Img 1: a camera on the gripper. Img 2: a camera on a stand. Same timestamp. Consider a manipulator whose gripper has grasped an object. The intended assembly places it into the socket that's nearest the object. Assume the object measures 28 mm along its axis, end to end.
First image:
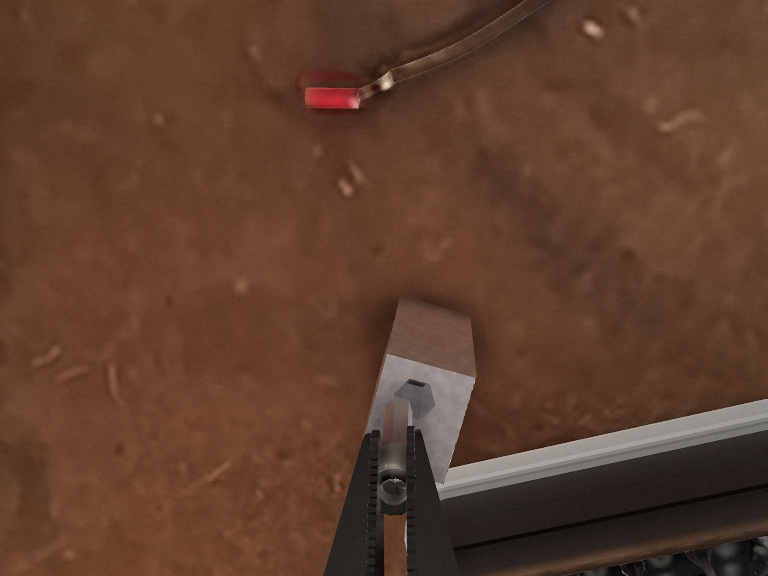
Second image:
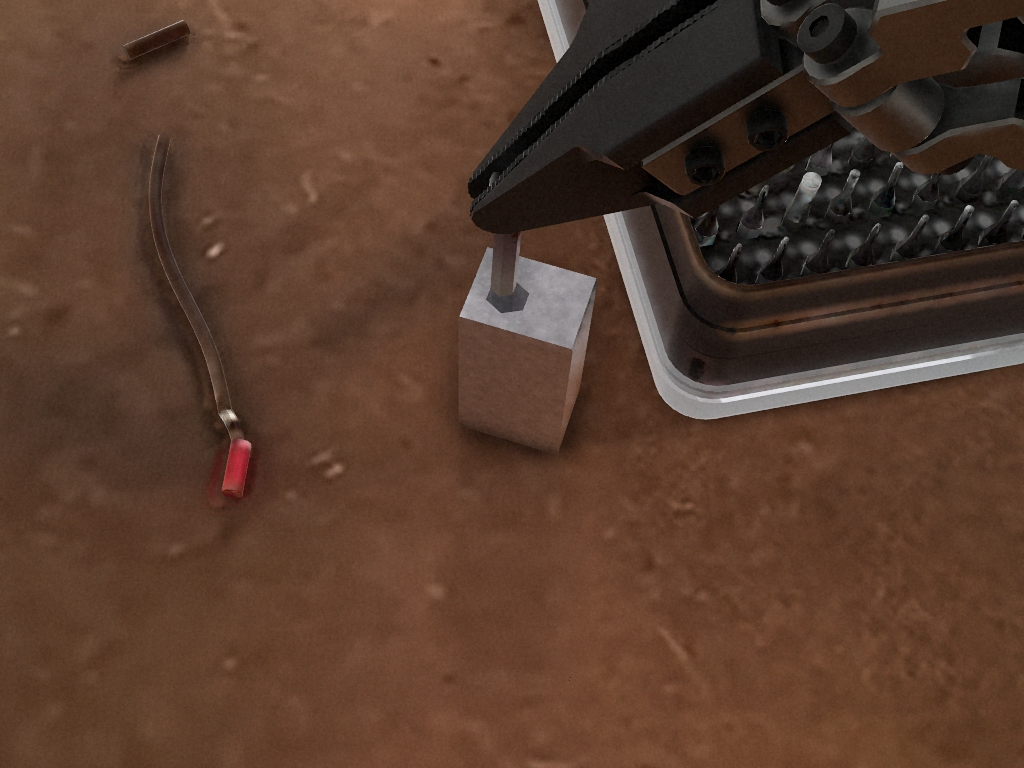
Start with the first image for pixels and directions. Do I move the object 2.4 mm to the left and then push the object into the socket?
No. That move goes the wrong way. Tilt the object's tail end 2° to the left, pivoting on its leading end. Move the object 2.4 mm to the right. Then guide it straight in.
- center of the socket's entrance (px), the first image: [414, 399]
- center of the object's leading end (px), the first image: [399, 409]
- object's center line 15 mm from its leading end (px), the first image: [396, 448]
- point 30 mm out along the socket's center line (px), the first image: [405, 478]
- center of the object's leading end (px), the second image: [503, 286]
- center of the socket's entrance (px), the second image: [507, 296]
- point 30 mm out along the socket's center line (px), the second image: [513, 193]
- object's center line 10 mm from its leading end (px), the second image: [506, 251]
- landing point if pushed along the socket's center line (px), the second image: [502, 307]
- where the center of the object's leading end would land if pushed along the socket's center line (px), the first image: [401, 394]
